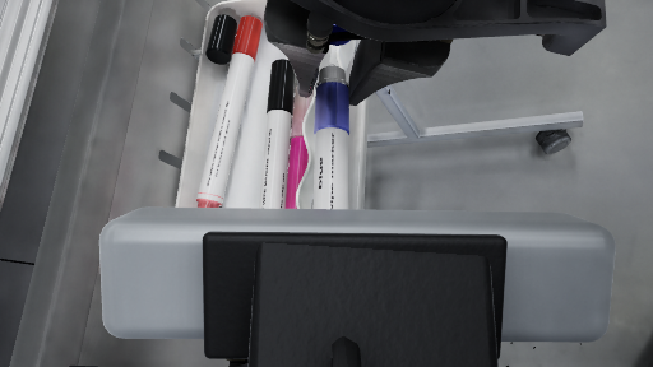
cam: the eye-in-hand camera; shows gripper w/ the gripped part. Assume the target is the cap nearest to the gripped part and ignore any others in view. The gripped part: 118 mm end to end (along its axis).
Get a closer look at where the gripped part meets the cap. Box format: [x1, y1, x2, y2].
[230, 0, 430, 200]
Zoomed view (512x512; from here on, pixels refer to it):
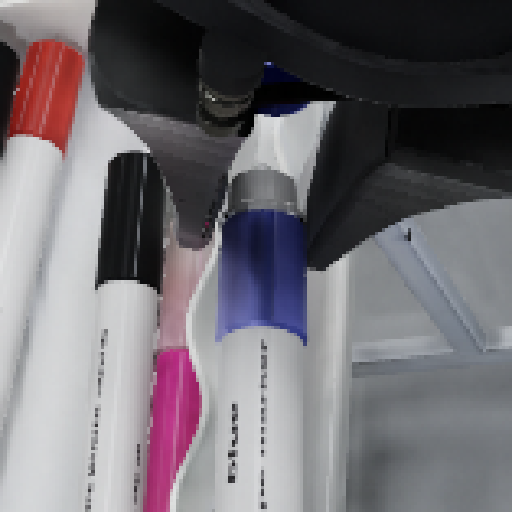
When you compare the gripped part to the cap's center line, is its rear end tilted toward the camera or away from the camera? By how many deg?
away, 7 degrees
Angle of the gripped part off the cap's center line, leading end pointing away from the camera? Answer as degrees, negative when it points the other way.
-7
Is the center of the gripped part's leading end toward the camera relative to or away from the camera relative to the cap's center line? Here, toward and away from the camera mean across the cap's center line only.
toward
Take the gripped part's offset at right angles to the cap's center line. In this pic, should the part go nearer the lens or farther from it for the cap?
Farther
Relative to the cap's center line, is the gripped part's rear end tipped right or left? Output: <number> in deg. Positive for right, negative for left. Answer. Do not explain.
5
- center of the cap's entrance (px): (272, 91)
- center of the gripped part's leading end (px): (262, 165)
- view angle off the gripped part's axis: 58 degrees
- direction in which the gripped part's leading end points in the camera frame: [0.02, -0.95, 0.30]
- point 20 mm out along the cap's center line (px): (264, 167)
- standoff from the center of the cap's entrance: 22.0 mm
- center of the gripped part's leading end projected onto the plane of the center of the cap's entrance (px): (272, 80)
